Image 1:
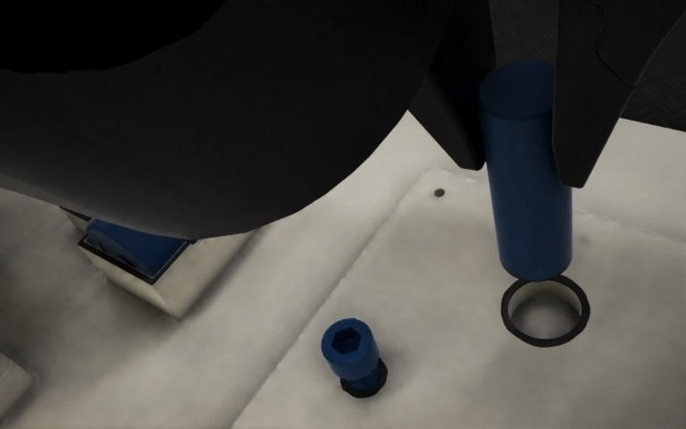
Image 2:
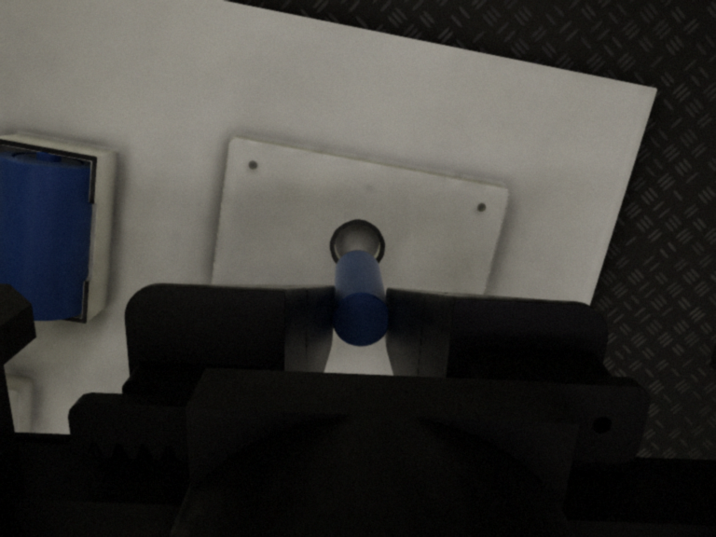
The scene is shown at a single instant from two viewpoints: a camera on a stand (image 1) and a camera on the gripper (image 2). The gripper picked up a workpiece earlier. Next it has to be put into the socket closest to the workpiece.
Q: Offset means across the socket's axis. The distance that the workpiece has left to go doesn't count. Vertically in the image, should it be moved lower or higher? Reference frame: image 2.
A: Higher
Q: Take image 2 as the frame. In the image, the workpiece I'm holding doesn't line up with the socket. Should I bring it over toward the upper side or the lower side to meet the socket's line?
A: upper
